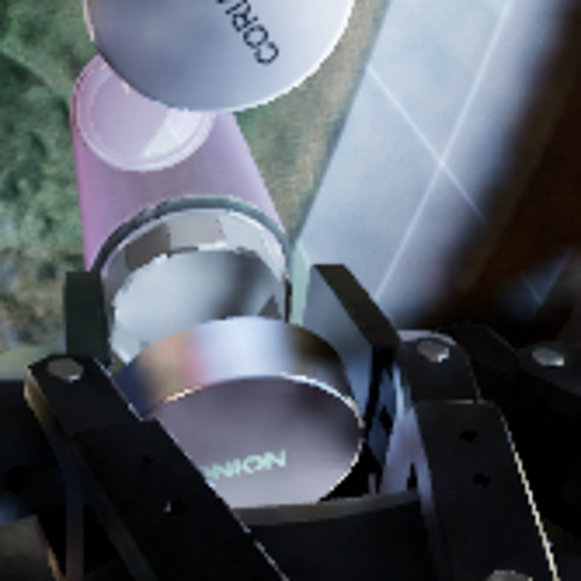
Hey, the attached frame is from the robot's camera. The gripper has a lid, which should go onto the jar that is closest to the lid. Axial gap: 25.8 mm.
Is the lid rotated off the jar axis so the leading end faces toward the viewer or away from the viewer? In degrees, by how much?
0°
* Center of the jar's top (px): [201, 317]
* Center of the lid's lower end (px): [224, 408]
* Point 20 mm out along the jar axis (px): [219, 392]
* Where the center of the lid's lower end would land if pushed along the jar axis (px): [200, 310]
